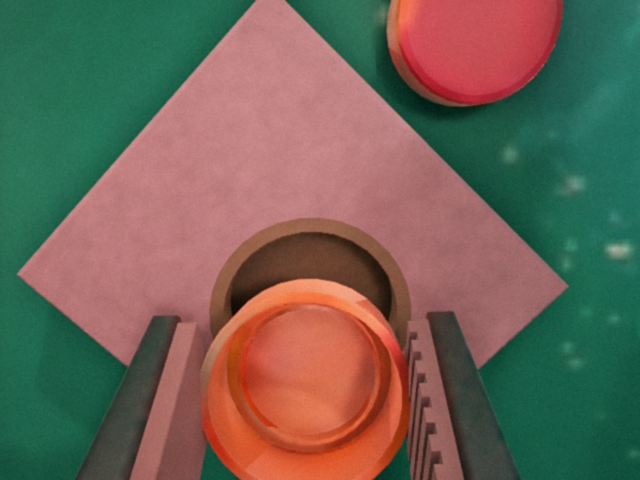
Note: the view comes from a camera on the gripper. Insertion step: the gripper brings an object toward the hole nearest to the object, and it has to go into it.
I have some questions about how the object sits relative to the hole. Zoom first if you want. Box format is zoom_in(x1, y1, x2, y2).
zoom_in(130, 150, 460, 480)
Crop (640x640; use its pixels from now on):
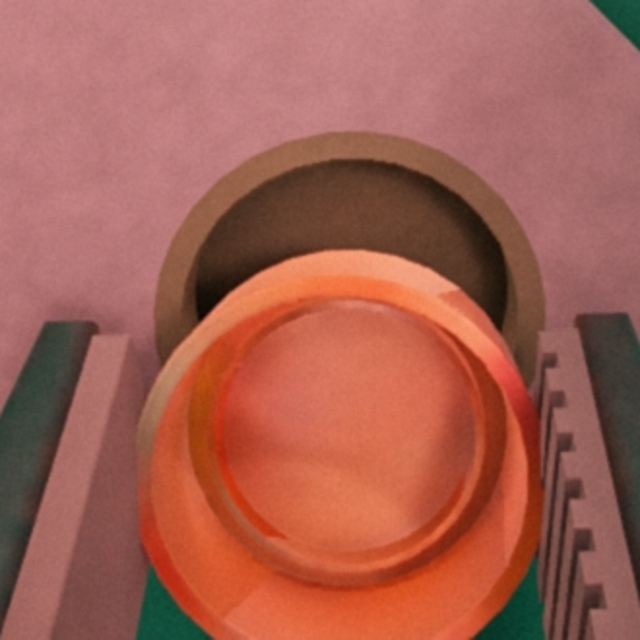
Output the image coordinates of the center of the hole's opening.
(349, 323)
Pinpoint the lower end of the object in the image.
(347, 424)
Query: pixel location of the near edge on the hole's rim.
(358, 156)
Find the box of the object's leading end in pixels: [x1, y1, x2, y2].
[171, 249, 523, 596]
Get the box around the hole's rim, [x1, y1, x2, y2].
[182, 159, 518, 478]
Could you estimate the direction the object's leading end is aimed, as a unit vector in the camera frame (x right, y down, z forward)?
[0.00, -0.06, 1.00]
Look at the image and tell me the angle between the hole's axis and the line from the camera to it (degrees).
20
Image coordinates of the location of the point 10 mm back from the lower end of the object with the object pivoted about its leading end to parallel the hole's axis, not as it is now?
(345, 476)
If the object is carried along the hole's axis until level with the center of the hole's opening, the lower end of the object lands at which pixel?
(350, 374)
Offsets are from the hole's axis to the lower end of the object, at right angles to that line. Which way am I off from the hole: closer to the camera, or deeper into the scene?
Deeper into the scene.
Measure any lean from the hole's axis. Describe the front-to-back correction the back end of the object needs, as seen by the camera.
Leaning away from the camera
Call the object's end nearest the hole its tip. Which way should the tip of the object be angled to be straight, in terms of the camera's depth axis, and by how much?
Toward the camera, 9°
